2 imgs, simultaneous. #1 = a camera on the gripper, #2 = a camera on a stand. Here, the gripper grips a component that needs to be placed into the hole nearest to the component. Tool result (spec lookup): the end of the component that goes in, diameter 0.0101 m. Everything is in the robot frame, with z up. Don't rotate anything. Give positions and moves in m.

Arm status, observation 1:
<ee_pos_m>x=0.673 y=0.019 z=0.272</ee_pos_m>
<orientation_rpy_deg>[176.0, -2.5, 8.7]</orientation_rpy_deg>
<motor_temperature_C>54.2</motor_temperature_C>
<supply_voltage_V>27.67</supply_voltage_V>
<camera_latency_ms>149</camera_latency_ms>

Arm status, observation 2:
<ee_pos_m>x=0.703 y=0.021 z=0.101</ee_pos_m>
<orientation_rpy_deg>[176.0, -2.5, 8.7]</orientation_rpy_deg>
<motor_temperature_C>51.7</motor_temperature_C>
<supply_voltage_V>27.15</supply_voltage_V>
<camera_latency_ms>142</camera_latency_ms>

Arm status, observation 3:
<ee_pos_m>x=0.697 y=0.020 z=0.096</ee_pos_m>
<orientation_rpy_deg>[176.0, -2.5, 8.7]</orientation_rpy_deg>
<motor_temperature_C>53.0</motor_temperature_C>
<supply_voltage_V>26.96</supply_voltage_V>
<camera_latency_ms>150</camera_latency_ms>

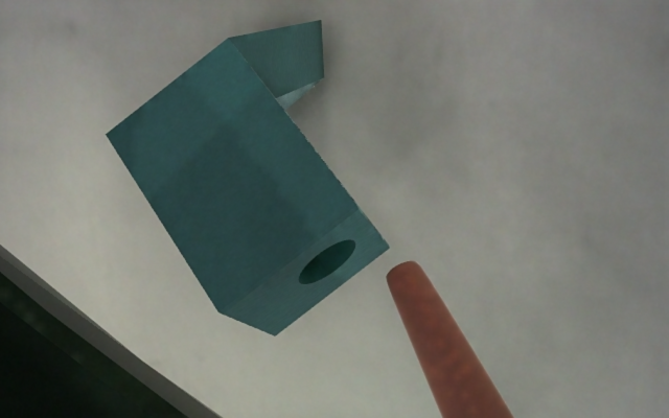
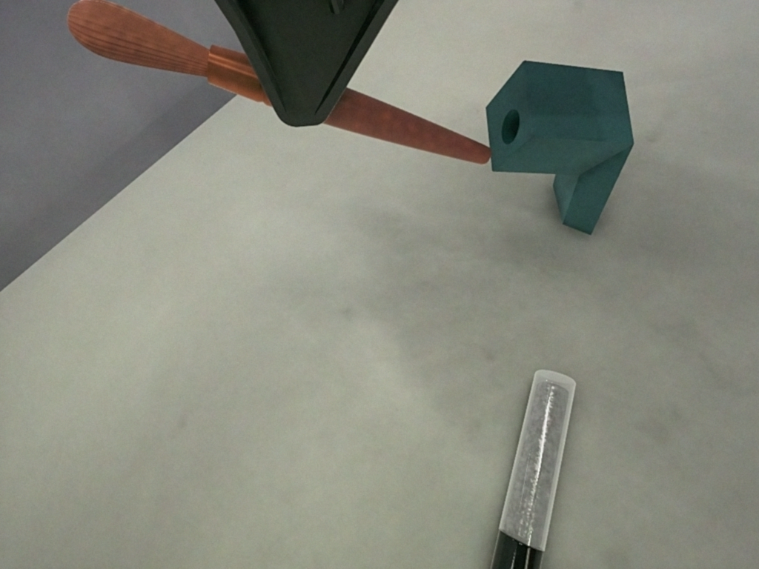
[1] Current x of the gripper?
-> 0.697
